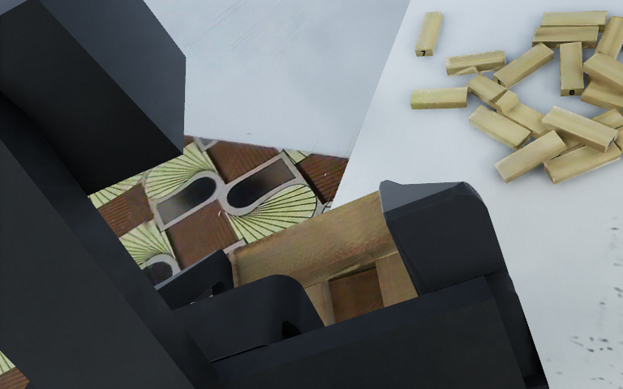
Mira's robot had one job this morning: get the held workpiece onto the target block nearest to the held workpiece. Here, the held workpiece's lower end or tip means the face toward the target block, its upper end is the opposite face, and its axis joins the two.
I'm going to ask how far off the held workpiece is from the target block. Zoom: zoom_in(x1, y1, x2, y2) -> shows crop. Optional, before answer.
zoom_in(180, 130, 430, 380)
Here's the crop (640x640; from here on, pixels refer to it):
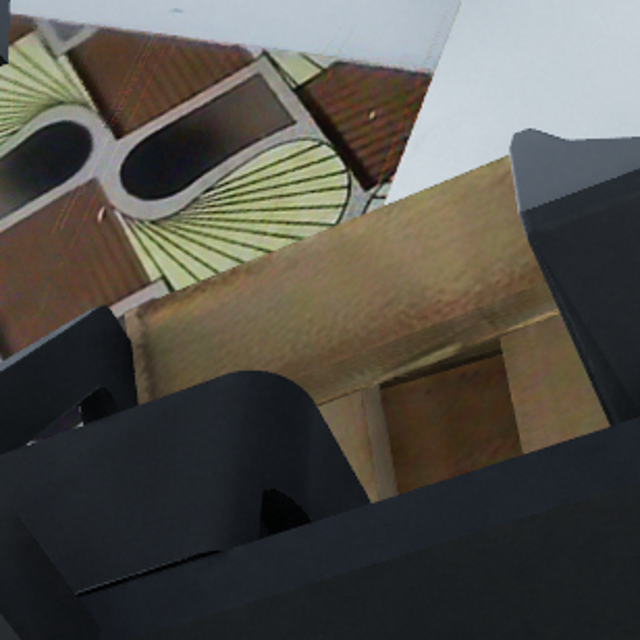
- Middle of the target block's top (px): (457, 423)
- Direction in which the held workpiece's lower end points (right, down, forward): [0.37, 0.47, 0.80]
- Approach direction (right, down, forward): [0.37, 0.47, 0.80]
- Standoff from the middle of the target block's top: 46.2 mm
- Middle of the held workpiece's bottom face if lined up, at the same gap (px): (372, 333)
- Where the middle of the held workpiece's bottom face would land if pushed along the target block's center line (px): (447, 413)
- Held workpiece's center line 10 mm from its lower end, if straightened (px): (338, 298)
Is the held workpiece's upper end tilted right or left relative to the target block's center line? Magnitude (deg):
0 degrees
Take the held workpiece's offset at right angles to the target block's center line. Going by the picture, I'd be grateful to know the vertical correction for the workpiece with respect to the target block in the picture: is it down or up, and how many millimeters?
Down, 2.2 mm
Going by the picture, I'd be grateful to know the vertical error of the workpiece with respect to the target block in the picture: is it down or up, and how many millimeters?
Up, 2.2 mm
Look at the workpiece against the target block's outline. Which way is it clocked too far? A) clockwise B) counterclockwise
B
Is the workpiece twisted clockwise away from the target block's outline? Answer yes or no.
No
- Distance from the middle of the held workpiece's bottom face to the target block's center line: 2.8 mm
